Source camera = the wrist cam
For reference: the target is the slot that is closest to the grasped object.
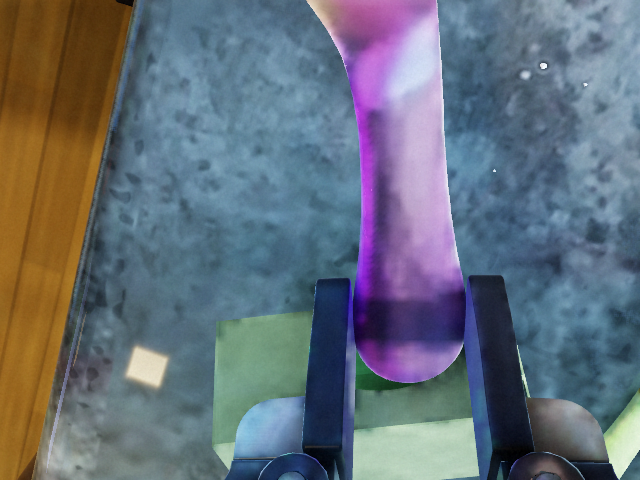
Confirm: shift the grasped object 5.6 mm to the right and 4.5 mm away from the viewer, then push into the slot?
Not yet. That move goes the wrong way. Swing the grasped object's tail end 6 deg toward the viewer, pivoting on its leading end. Shift the grasped object 5.6 mm to the left and 4.5 mm away from the viewer. Then slide it straight in.
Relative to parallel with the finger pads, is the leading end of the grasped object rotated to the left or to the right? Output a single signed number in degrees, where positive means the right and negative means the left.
2
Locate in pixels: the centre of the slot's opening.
(389, 363)
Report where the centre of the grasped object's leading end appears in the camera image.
(414, 369)
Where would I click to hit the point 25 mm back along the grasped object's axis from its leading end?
(409, 303)
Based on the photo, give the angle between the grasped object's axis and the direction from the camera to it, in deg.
31
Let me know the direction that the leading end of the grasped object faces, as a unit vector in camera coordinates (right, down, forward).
[0.13, 0.66, 0.74]
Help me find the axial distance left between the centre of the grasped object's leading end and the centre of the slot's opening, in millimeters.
5.5
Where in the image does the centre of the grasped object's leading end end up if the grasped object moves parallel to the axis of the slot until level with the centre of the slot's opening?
(414, 379)
